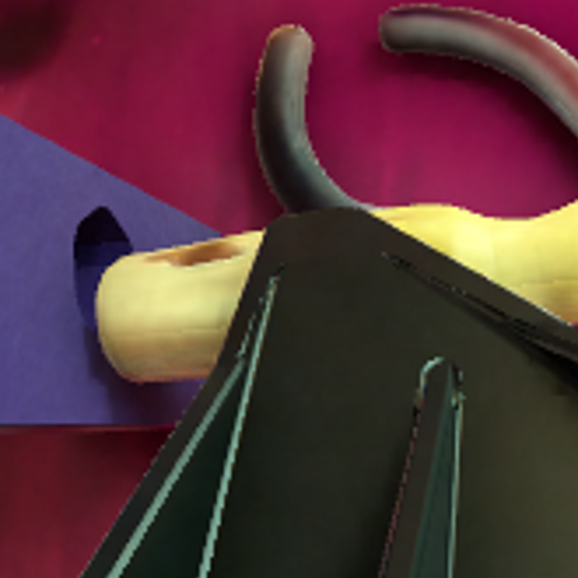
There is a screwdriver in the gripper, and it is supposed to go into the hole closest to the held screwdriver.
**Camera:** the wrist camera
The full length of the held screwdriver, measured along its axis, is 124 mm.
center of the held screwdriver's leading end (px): (121, 320)
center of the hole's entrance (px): (107, 276)
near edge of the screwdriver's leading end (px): (92, 325)
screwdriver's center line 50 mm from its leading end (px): (483, 277)
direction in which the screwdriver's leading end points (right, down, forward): [-0.97, 0.13, 0.23]

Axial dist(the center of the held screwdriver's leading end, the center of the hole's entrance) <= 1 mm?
no
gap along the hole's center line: 3.4 mm
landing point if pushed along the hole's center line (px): (99, 322)
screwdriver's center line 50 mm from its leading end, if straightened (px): (483, 279)

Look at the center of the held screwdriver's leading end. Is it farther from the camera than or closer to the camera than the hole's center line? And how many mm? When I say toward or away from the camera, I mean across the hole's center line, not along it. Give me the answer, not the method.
closer, 4.1 mm

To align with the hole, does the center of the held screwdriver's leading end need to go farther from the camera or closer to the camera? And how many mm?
farther, 4.1 mm
